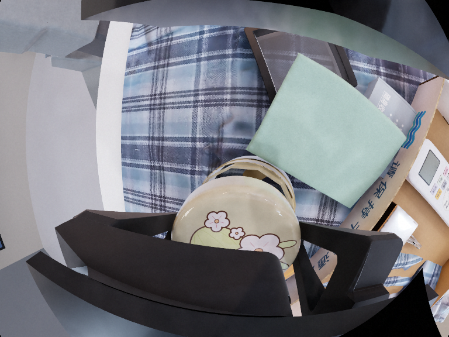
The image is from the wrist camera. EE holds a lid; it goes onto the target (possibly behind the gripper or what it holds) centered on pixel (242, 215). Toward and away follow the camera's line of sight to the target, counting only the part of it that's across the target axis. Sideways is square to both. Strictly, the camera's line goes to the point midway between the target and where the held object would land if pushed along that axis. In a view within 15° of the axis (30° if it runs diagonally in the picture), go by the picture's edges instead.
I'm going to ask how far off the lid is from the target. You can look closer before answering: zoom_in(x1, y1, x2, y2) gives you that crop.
zoom_in(140, 130, 330, 320)
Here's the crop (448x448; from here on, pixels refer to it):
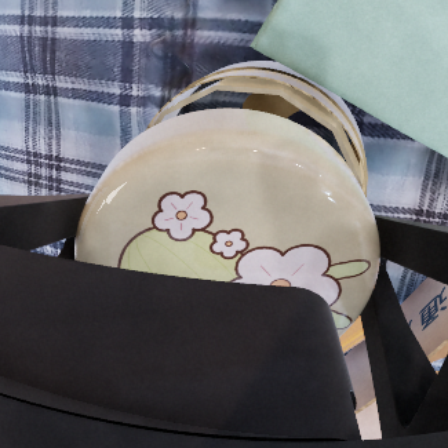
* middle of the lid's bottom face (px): (227, 242)
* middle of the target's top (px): (241, 202)
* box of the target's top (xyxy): [133, 84, 361, 299]
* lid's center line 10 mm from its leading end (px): (226, 264)
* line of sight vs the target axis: 26 degrees
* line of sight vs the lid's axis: 34 degrees
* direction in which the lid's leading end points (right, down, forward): [0.07, -0.27, 0.96]
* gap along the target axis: 13.0 mm
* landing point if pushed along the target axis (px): (238, 221)
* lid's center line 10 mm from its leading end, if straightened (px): (218, 260)

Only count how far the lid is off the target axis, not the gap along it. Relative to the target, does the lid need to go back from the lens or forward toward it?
Forward toward the lens, 6.0 mm.

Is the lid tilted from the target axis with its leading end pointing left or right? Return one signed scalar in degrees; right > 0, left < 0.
-14

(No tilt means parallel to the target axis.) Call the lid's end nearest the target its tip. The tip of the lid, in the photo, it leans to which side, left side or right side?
left
